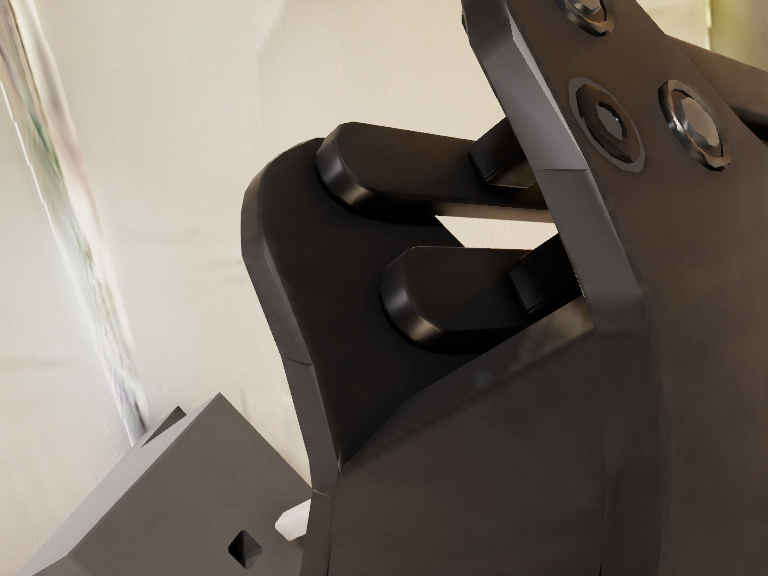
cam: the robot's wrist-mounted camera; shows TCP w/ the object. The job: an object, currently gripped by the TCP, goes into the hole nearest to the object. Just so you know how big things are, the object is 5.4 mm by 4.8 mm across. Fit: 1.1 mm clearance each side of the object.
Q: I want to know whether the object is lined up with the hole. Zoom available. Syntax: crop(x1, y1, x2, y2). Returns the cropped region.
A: crop(200, 456, 320, 576)
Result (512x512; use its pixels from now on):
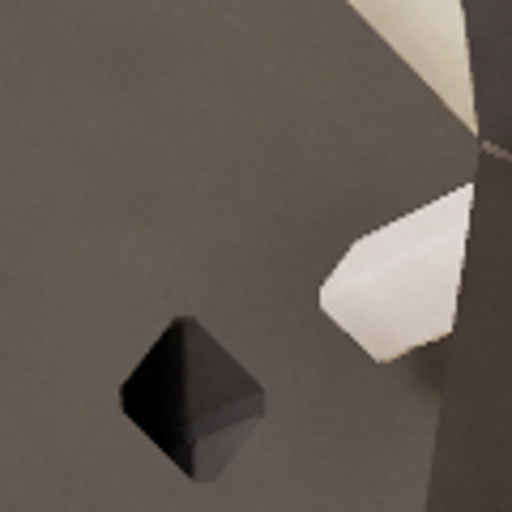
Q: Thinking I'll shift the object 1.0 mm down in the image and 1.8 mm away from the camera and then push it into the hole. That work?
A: No. That move goes the wrong way. Move the object 1.0 mm down in the image and 1.8 mm toward the camera. Then push it straight in.
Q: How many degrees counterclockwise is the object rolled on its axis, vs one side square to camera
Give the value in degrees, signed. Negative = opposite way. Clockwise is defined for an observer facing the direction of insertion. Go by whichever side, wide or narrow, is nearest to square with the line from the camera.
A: 24
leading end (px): (372, 301)
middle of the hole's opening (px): (194, 399)
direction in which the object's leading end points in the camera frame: [-0.56, 0.43, 0.71]
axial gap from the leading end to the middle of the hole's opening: 17.6 mm
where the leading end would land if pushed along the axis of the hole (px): (213, 371)
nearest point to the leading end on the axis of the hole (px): (353, 330)
